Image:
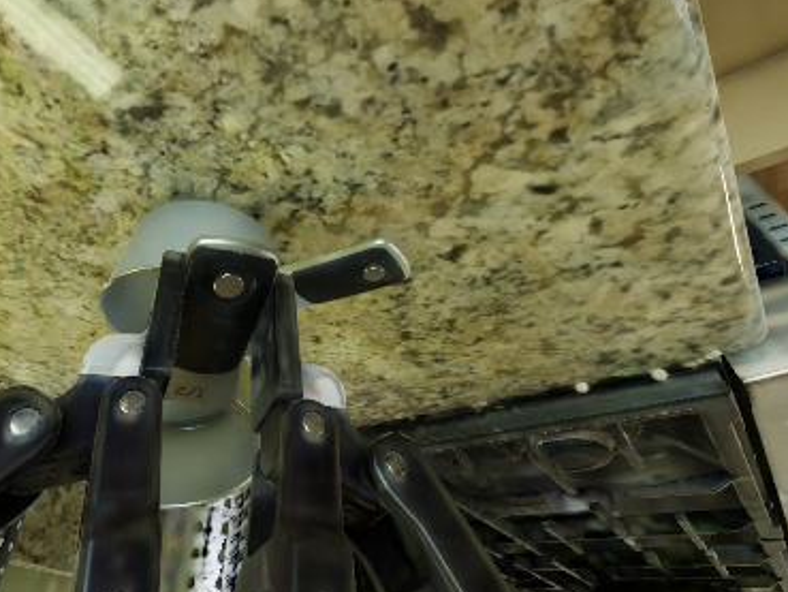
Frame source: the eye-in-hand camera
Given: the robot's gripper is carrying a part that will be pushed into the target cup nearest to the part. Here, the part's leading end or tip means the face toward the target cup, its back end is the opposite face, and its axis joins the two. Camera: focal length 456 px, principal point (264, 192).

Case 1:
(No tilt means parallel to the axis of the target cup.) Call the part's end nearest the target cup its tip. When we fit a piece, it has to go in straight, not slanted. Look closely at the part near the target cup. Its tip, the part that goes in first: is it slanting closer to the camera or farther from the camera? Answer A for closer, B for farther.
B

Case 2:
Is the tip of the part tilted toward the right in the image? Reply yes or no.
no

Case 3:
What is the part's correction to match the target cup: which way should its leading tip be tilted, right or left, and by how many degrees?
Right, 6 degrees
